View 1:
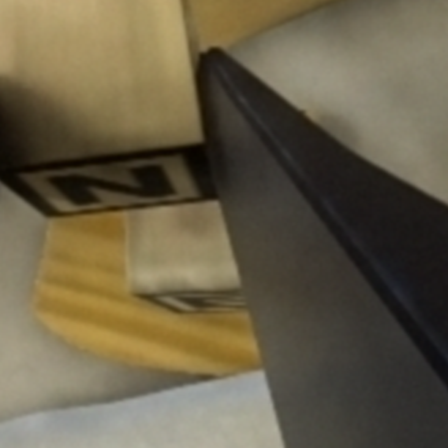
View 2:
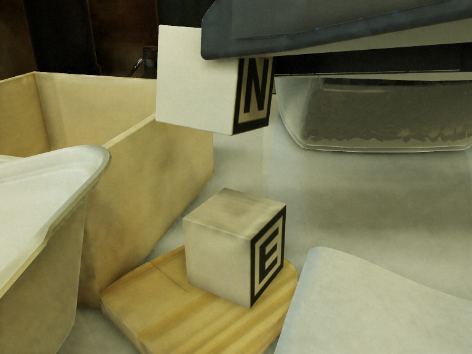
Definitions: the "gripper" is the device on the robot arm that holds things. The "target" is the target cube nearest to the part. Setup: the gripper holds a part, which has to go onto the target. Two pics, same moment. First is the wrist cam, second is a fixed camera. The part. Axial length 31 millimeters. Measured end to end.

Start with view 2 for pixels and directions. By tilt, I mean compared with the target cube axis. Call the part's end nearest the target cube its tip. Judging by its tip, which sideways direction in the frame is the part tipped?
Left
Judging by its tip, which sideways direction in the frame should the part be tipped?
Right
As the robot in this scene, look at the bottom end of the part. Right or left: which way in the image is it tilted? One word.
left
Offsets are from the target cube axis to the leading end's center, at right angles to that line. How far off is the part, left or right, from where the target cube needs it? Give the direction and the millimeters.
7.3 mm left
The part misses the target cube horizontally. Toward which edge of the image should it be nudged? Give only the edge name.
right
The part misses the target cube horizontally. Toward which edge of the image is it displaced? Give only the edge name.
left
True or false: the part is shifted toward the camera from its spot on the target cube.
False
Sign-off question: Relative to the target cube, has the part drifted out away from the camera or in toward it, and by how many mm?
Out away from the camera, 3.2 mm
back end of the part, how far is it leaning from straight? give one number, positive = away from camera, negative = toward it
+9°
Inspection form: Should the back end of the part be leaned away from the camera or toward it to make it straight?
The back end should be leaned 9° toward the camera.
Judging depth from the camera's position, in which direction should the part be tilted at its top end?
Toward the camera's position
